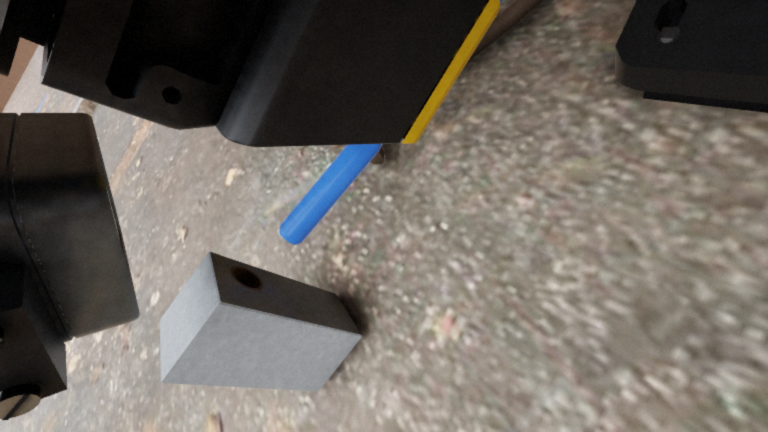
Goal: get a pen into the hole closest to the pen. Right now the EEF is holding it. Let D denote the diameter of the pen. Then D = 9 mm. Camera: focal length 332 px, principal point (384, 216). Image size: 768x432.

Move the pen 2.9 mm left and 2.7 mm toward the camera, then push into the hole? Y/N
No. Tilt the pen's tail end 3 deg left and 2 deg toward the camera, pivoting on its leading end. Then make that move, and push it straight in.
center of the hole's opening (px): (247, 277)
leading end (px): (287, 238)
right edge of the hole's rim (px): (260, 286)
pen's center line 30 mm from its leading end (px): (345, 168)
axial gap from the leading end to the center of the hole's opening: 17.9 mm
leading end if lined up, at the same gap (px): (278, 235)
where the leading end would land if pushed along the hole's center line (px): (257, 279)
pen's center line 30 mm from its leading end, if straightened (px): (341, 165)
